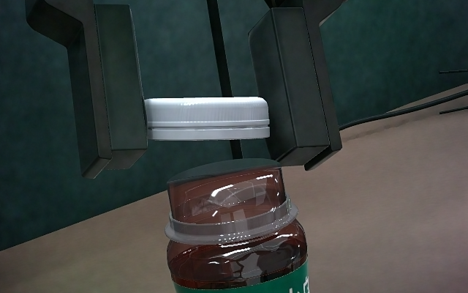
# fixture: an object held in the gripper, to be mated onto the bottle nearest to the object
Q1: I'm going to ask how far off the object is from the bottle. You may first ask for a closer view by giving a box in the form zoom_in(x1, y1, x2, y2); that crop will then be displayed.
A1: zoom_in(110, 0, 400, 290)
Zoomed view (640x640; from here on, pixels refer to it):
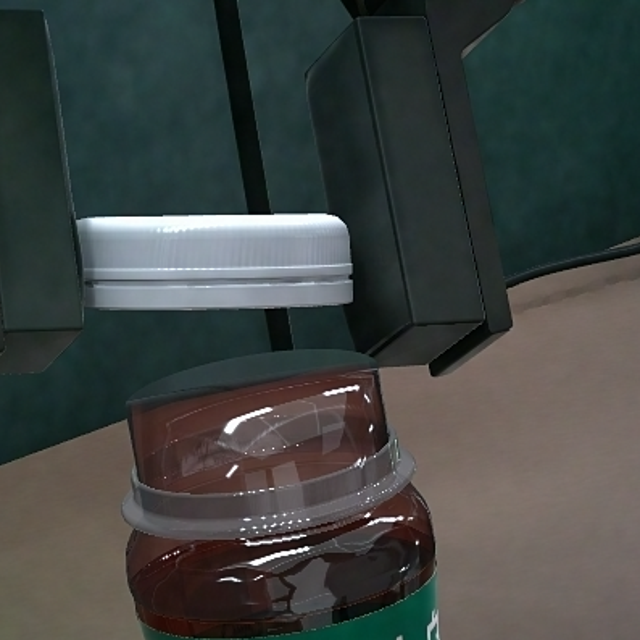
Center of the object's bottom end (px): (207, 304)
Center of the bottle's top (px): (251, 384)
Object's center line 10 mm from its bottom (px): (206, 231)
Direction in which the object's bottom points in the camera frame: [0.02, 1.00, 0.04]
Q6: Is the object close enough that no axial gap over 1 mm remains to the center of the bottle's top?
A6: No
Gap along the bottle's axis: 11 mm
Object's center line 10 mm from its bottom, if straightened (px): (196, 234)
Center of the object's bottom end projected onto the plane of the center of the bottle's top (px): (220, 380)
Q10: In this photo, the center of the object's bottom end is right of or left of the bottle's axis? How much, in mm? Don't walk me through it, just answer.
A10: 4 mm left
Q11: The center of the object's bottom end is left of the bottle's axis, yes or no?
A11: Yes
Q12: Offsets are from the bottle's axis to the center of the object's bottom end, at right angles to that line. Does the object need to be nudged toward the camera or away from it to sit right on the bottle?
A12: Toward it
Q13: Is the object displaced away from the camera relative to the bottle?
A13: Yes
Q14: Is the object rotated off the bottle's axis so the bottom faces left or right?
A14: Left
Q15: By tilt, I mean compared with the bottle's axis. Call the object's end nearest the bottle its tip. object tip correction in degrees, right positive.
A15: 8
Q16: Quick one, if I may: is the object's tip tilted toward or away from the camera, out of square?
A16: Toward
